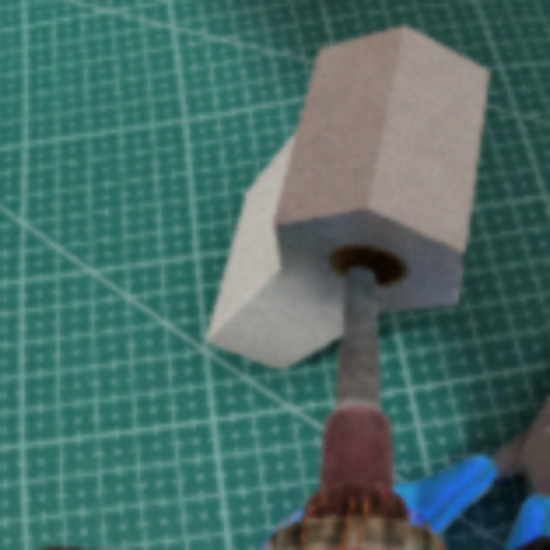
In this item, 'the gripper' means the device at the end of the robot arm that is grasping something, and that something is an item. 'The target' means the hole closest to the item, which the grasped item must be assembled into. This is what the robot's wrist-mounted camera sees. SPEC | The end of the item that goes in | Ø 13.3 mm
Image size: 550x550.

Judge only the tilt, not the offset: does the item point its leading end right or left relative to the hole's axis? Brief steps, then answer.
Leading end at x=360, y=273
50 mm back along its center line: x=356, y=516
If it were straight, that would be at x=311, y=511
The difference has a component of 44.6 px right
At about 5.56 px/mm, that's 44.6 / 5.56 = 8.0 mm
Its rear end leans asin(8.0 / 50) = 9° that way, so its leading end points left
=> Left
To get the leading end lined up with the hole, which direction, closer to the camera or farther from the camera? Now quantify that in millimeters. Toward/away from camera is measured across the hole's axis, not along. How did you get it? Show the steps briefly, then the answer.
Leading end at x=360, y=273, hole at x=368, y=266
Gap along the axis ≈ 5.1 mm
Pushed straight in, it lands at x=364, y=251
Its miss has a component of 13.6 px closer to the camera
Scale that way ≈ 2.41 px/mm
Offset = 13.6 / 2.41 = 5.6 mm
=> Farther, 5.6 mm
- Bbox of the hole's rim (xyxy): [334, 248, 401, 283]
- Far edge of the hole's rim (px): x=364, y=282
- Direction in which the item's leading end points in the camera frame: [0.02, -0.87, 0.50]
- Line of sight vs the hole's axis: 61 degrees
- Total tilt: 9 degrees
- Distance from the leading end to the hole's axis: 5.8 mm
